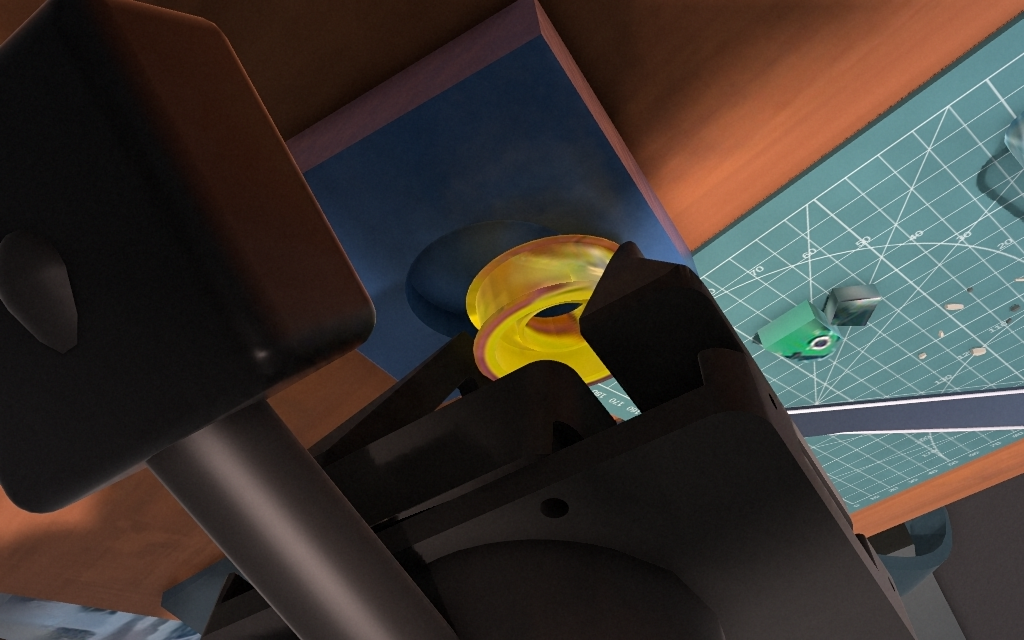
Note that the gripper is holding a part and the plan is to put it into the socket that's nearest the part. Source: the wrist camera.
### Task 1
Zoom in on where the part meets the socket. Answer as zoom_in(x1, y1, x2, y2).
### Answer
zoom_in(310, 0, 850, 540)
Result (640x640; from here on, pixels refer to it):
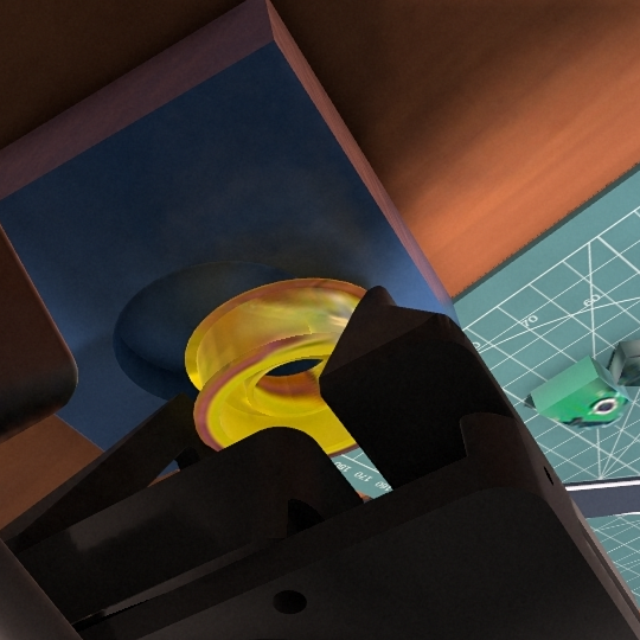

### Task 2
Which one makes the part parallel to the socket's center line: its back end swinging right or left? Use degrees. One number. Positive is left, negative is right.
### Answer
3

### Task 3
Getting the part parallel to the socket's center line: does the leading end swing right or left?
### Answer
Right

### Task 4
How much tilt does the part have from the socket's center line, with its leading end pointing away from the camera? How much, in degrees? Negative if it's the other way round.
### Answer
-4

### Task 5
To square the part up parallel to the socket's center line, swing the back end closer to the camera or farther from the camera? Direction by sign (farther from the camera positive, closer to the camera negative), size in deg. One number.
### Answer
-4
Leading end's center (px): [289, 349]
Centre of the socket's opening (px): [222, 340]
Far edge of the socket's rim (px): [234, 405]
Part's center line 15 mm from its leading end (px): [301, 401]
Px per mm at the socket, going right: 4.3
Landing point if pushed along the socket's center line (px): [286, 335]
